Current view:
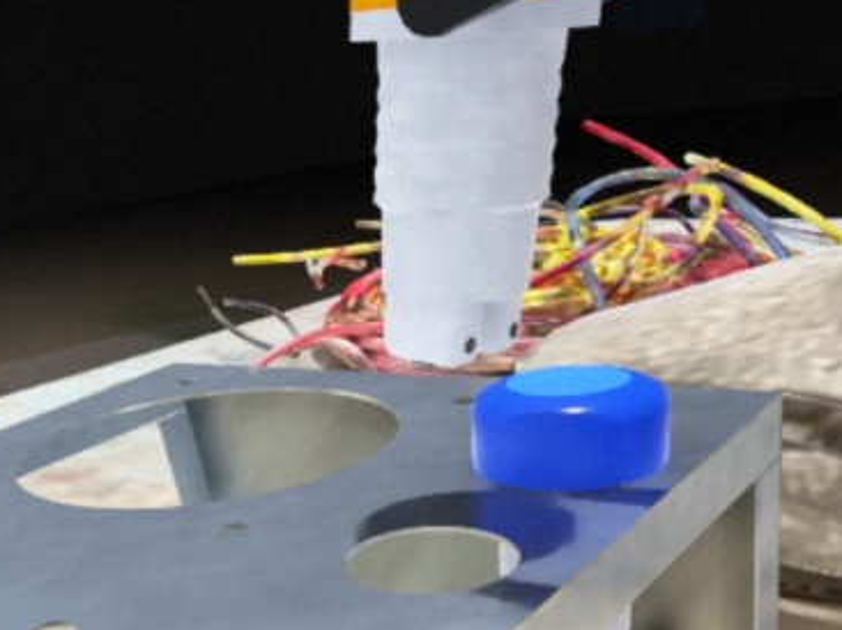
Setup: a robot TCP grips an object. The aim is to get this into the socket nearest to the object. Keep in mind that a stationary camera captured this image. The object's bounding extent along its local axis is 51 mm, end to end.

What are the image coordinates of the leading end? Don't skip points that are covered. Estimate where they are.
(449, 355)
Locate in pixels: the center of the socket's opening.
(429, 558)
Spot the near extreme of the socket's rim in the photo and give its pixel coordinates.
(430, 594)
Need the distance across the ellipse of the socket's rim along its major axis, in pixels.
176
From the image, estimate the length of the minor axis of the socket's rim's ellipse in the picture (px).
67
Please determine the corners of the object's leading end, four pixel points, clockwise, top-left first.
(380, 359), (444, 338), (519, 351), (455, 374)
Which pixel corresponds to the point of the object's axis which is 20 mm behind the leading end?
(460, 194)
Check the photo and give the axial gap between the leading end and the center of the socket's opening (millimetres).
23.0
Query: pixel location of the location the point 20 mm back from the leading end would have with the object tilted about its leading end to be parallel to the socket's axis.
(442, 194)
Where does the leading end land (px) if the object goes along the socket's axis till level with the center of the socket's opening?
(457, 520)
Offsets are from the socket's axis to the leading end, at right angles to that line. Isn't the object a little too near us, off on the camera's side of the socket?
No
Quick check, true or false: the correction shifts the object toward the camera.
True
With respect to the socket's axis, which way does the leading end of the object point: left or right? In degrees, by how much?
6° left
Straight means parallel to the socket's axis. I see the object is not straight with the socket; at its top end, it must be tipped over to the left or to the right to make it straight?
It must be tipped to the left.
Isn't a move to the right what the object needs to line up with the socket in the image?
No
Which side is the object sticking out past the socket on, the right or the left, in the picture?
right
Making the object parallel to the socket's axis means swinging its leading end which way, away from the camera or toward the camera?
Toward
